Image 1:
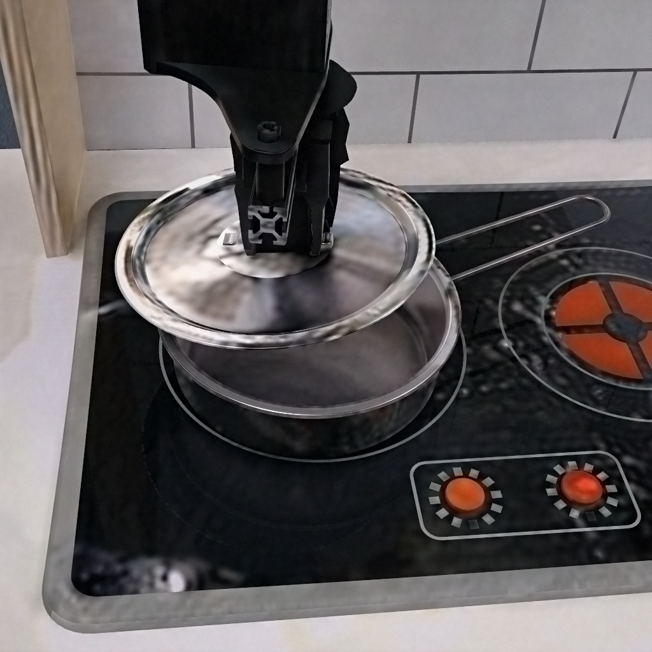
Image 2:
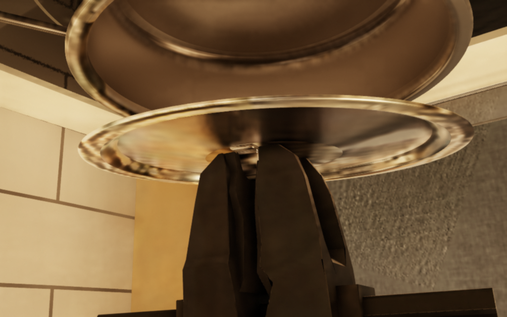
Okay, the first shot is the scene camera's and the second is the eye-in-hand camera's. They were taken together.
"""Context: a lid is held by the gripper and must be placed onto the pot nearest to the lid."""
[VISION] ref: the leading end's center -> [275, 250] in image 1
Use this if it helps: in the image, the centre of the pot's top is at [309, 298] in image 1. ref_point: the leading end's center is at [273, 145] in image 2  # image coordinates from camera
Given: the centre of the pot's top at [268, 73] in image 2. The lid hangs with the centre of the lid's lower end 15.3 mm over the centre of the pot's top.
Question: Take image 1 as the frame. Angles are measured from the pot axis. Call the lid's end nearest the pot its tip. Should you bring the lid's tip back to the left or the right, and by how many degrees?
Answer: The left, 5°
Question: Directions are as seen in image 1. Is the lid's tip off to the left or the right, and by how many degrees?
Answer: The right, 5°
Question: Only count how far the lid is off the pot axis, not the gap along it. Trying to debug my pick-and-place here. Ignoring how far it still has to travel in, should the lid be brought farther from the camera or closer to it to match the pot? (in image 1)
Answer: Closer
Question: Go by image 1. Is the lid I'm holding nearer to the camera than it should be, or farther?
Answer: It's farther than it should be.
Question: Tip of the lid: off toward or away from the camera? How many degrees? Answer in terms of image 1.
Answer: Toward, 4°
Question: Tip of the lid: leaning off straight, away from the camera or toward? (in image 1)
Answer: Toward
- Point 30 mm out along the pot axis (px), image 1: [312, 225]
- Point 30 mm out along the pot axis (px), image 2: [275, 186]
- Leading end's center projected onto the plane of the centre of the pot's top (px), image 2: [270, 94]
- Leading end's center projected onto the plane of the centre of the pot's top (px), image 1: [275, 286]
